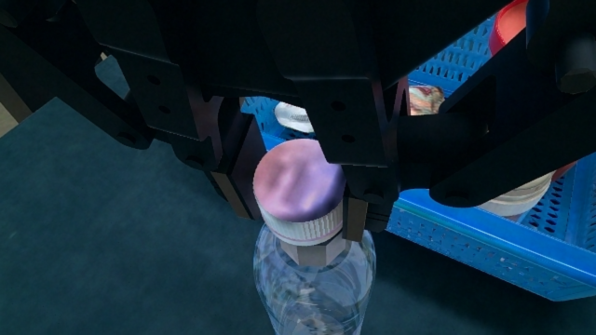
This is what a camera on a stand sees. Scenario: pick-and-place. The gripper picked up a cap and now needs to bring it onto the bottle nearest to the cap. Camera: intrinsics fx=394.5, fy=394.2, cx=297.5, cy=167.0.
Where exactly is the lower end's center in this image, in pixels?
(305, 203)
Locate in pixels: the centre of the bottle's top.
(311, 214)
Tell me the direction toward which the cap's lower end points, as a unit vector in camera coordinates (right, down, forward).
[0.10, 0.49, 0.86]
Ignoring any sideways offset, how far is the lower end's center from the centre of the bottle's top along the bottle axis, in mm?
3.7 mm
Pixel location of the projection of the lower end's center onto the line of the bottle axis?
(311, 209)
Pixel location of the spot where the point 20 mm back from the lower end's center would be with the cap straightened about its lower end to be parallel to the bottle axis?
(302, 169)
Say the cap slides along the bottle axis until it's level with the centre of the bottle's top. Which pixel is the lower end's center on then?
(305, 208)
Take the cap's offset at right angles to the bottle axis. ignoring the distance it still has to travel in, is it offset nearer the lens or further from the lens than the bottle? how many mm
further from the lens, 2.6 mm
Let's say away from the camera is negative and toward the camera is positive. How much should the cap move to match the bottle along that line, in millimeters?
+2.6 mm
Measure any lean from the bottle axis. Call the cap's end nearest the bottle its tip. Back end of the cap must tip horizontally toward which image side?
Right
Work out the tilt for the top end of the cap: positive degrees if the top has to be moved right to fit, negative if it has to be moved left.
+3°
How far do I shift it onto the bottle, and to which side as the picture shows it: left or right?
2.1 mm to the right
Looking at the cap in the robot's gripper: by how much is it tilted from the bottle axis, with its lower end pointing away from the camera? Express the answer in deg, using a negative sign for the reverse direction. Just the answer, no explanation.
8
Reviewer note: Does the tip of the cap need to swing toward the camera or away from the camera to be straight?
The tip needs to swing 8° toward the camera.
